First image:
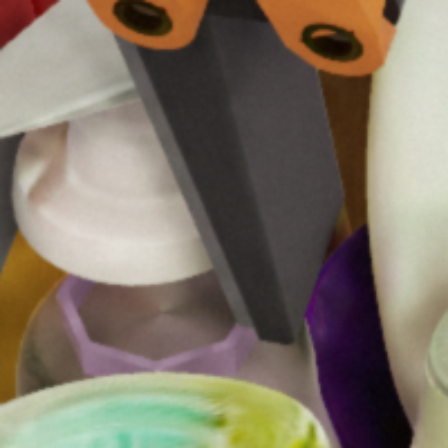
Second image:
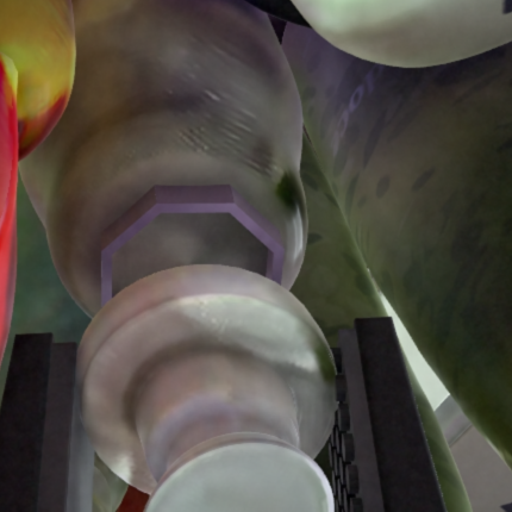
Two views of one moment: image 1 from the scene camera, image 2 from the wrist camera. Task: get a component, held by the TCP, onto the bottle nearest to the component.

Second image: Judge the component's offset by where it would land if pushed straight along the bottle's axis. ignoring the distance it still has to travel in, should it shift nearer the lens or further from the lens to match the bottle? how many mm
nearer the lens, 2 mm
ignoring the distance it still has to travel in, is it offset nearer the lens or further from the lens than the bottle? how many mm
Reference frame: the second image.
further from the lens, 2 mm
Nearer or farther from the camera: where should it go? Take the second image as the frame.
nearer
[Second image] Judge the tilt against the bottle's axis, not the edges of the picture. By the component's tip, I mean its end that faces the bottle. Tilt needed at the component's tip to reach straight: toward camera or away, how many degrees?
Toward, 2°
